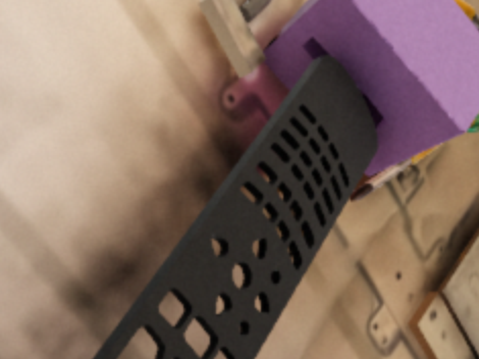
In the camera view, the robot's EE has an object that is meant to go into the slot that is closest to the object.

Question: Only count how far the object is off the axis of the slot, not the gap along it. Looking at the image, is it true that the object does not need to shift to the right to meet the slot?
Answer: Yes
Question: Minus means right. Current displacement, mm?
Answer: -5.9 mm
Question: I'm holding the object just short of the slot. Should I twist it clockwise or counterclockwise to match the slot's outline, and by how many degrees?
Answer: Counterclockwise, 13 degrees.
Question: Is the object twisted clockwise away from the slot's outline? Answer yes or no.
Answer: Yes
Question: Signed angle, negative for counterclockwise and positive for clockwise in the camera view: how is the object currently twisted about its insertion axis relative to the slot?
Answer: 13°
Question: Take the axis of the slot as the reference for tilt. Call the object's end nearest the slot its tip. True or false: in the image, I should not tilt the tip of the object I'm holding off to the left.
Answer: True
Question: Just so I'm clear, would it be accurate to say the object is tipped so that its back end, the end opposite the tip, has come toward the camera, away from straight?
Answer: Yes
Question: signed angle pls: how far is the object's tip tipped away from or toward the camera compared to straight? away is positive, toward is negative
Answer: +7°
